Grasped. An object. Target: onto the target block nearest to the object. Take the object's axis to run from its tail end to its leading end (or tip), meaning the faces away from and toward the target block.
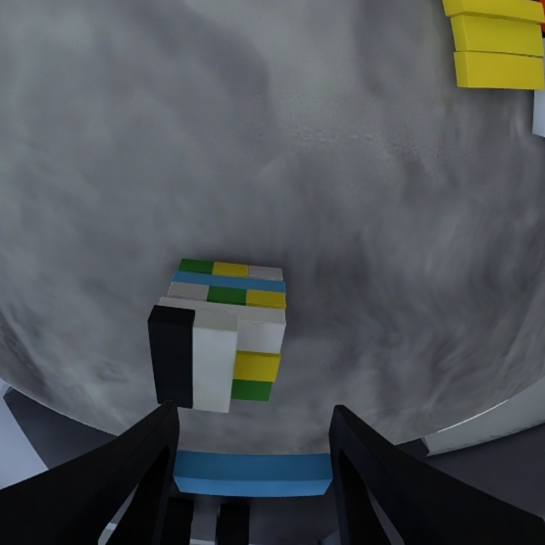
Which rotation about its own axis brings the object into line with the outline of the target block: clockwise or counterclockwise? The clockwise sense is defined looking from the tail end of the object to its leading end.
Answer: Clockwise

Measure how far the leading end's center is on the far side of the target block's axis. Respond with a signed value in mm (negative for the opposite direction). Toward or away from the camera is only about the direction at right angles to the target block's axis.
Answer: 2
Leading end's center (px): [253, 463]
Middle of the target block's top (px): [255, 369]
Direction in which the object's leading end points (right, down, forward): [0.02, -0.49, 0.87]
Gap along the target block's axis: 45 mm
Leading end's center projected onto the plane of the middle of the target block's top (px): [254, 372]
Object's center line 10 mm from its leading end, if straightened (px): [252, 488]
